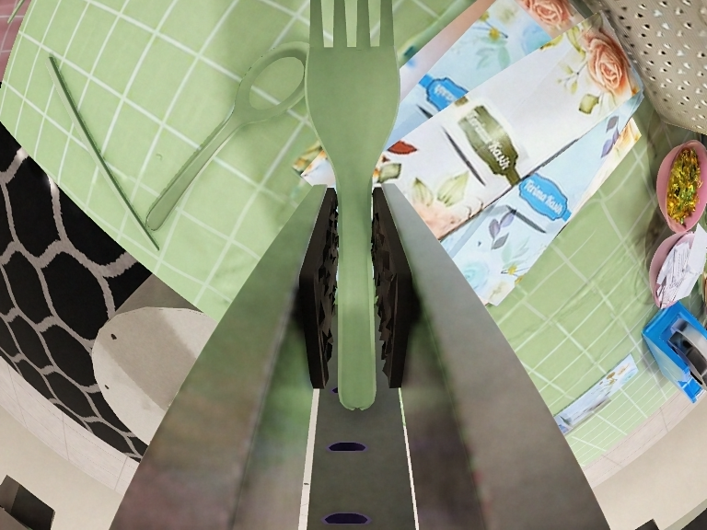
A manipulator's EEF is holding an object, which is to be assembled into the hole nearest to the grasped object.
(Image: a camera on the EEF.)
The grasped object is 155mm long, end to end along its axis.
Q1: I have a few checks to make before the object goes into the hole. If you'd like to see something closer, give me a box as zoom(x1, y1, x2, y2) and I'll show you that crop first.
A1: zoom(280, 310, 460, 490)
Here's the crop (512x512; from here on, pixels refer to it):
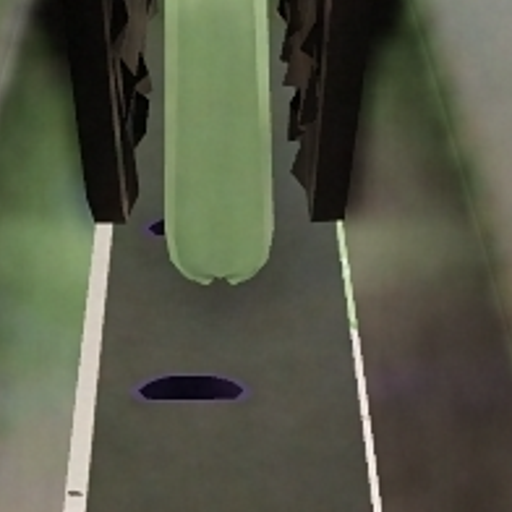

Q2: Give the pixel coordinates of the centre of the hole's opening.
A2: (191, 387)

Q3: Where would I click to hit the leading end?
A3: (219, 278)

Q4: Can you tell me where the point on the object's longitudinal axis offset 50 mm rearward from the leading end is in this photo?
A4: (217, 20)

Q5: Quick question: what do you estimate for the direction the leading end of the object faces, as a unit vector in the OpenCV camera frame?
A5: [0.01, 0.88, 0.47]

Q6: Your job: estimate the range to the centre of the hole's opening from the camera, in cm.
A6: 15.0 cm

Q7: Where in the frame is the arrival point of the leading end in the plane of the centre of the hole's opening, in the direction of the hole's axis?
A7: (220, 336)

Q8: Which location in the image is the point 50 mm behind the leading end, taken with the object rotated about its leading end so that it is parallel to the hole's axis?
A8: (215, 16)

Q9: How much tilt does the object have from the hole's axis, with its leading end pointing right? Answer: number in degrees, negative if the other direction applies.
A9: 0

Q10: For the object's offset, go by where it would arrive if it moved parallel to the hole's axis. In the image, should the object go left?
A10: Yes

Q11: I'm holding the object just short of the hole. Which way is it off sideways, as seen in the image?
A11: Right.

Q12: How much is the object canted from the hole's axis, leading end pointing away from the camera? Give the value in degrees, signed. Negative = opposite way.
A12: +1

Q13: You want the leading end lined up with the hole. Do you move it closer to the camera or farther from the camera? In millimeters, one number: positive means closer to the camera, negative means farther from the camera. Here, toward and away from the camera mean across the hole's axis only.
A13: +9.9

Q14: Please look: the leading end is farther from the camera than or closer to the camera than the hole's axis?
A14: farther
